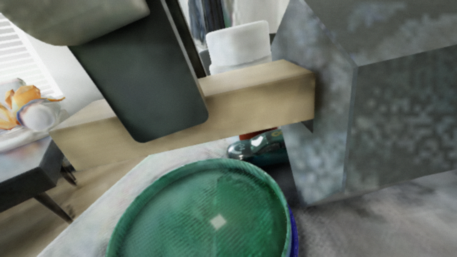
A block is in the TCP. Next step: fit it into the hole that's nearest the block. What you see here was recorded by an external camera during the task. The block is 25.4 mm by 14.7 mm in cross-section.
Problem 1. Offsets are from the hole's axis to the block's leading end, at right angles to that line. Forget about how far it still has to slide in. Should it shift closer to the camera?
No
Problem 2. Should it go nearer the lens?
No
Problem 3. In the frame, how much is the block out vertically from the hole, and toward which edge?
5 mm, toward the top edge
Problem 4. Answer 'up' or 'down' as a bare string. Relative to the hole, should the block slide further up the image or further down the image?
down
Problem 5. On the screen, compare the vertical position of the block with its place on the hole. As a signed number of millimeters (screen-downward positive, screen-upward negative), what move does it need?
+5 mm
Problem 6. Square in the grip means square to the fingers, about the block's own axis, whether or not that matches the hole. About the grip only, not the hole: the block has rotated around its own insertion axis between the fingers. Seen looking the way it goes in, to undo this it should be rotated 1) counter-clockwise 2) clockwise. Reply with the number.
2
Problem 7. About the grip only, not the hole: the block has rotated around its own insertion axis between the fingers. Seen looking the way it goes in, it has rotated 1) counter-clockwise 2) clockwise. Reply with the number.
1
